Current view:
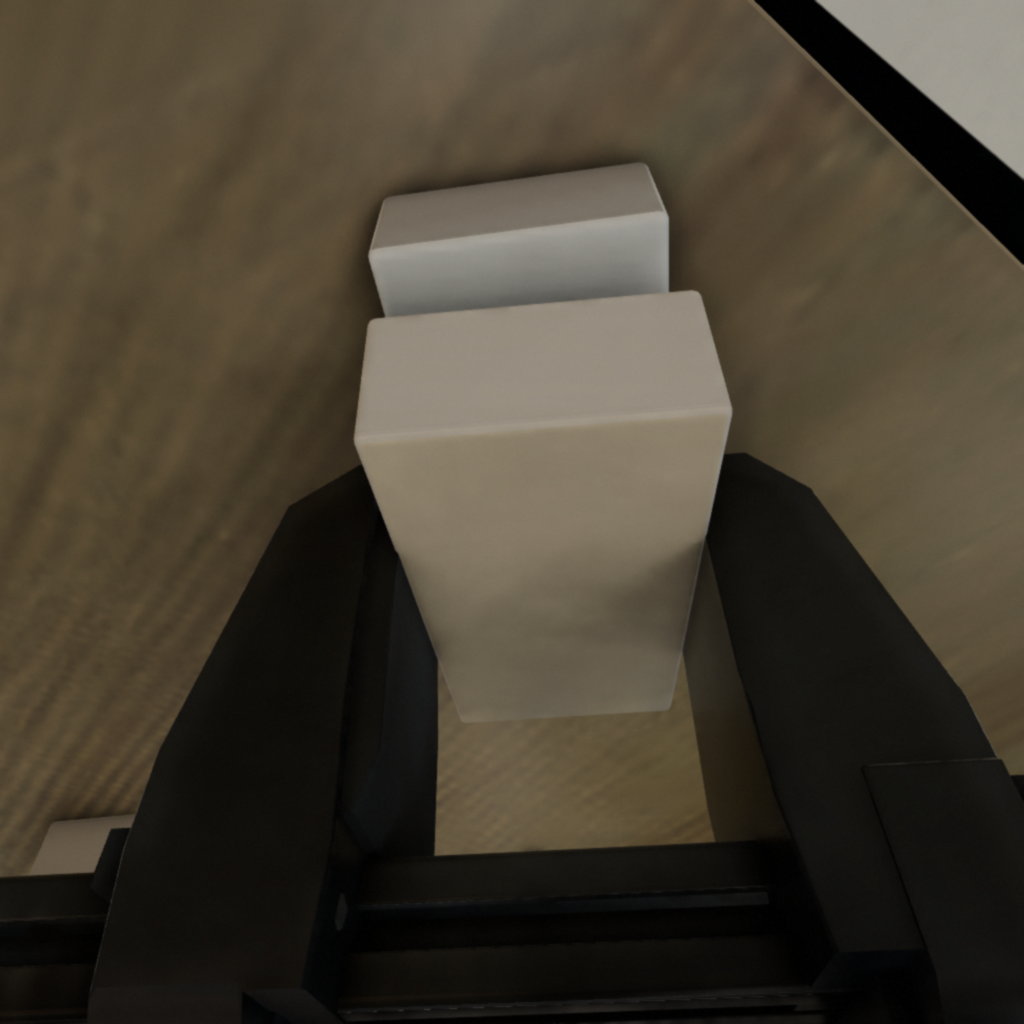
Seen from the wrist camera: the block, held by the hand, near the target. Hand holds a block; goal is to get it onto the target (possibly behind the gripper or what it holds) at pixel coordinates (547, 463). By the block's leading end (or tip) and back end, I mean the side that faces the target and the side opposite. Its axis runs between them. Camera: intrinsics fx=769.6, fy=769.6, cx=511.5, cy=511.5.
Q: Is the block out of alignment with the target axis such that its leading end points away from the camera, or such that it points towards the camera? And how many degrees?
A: Towards, 11°

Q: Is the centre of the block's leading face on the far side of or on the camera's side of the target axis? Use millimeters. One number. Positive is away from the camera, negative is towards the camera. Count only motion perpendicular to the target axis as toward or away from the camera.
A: 0

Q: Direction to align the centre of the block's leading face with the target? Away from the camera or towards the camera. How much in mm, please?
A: 0 mm

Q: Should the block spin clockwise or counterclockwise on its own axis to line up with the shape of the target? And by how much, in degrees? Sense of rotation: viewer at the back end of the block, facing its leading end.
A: Counterclockwise, 3°
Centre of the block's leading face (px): (548, 504)
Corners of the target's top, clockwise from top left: (362, 250), (672, 206), (670, 605), (468, 626)
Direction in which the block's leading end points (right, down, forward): [-0.03, -0.80, 0.59]
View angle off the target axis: 39°
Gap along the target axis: 7 mm
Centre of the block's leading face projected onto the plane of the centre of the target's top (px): (545, 467)
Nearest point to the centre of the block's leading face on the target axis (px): (550, 501)
